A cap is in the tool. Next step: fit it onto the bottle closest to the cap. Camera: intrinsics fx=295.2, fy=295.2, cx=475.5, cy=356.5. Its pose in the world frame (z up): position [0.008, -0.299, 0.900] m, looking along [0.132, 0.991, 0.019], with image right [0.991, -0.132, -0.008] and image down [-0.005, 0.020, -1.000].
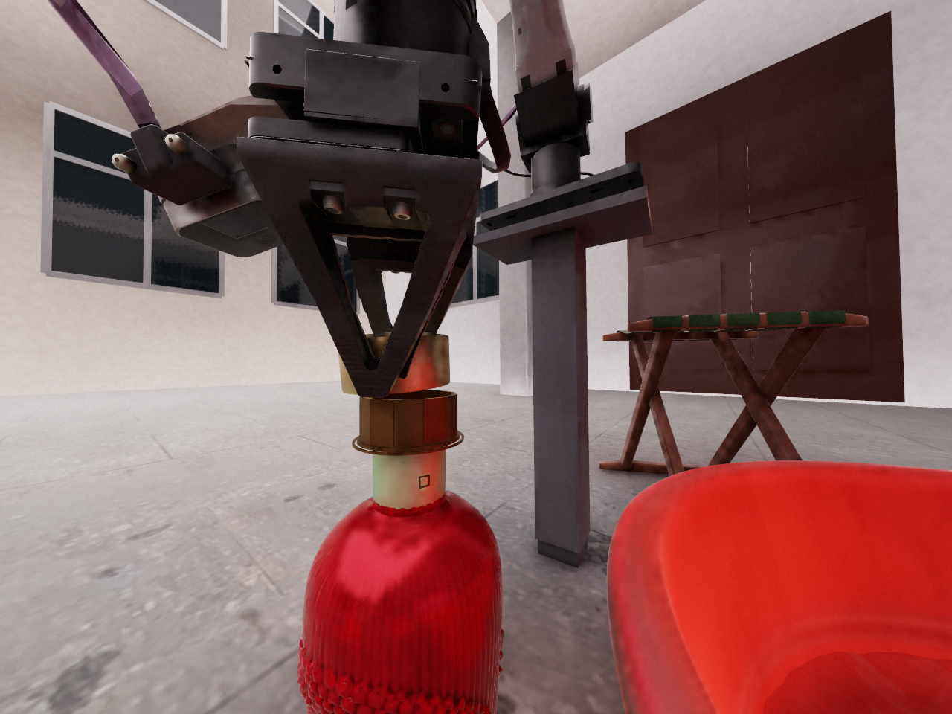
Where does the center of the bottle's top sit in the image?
(410, 393)
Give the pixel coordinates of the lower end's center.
(398, 386)
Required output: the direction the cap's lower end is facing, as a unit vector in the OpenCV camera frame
[0.06, 1.00, 0.04]
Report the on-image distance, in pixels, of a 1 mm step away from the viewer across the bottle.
0.2
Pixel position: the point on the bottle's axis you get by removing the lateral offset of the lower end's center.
(410, 386)
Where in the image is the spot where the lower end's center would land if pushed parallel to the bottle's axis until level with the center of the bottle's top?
(398, 393)
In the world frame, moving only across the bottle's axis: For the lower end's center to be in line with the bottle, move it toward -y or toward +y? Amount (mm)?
Can't tell exactly from this view: somewhere between 13 mm -y and 1 mm +y. I'd look again from closer, or from another side.
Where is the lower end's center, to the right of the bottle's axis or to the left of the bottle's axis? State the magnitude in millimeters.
5 mm left
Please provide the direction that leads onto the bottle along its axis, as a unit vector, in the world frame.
[0.00, 0.00, -1.00]
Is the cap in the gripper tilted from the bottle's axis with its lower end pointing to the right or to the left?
Right
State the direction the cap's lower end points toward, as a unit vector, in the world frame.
[0.06, 0.05, -1.00]
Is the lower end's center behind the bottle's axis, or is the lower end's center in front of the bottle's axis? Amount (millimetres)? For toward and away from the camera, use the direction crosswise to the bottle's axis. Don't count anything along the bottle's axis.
Unclear from this view: probably between 10 mm in front and 8 mm behind. I'd look again from closer, or from another side.
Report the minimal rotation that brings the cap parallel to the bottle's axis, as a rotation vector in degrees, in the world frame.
[-3, 3, 0]
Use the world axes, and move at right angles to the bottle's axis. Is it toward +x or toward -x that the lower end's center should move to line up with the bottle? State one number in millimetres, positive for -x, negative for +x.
-6
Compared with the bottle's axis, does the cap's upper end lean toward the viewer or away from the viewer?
Toward
